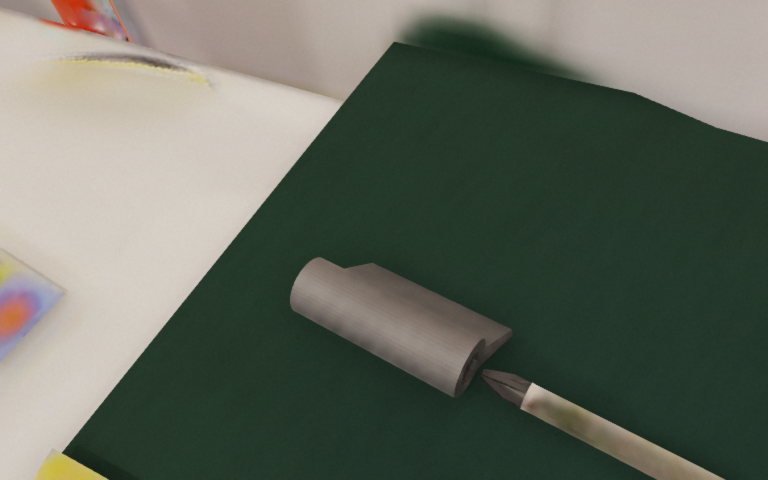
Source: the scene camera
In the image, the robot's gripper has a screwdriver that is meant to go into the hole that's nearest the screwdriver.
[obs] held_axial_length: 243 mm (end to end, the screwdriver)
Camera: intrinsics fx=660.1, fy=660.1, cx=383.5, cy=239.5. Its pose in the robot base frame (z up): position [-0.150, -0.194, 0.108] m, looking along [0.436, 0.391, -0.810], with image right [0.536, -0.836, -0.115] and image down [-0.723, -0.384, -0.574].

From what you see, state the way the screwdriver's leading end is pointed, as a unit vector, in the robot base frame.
[-0.02, 1.00, 0.02]
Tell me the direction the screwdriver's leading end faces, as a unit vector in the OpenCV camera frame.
[-0.85, -0.38, 0.37]
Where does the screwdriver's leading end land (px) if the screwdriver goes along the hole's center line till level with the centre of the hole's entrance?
(469, 366)
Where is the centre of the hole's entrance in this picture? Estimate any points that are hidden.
(470, 368)
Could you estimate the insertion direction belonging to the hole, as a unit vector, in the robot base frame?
[0.00, 1.00, 0.00]
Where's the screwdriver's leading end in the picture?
(482, 373)
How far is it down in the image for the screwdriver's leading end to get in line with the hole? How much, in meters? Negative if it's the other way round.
+0.0002
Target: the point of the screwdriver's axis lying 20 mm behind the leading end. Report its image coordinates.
(573, 418)
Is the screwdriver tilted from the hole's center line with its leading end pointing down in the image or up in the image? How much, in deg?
down, 1°
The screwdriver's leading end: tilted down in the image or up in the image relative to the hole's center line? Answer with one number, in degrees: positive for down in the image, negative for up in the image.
+1
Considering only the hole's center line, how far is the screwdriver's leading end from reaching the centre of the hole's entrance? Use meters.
0.0031 m
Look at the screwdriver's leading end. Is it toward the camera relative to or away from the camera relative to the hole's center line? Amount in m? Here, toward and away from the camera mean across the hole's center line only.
toward, 0.0016 m
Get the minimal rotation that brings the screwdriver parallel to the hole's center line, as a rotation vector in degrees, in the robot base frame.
[-1, 0, -1]
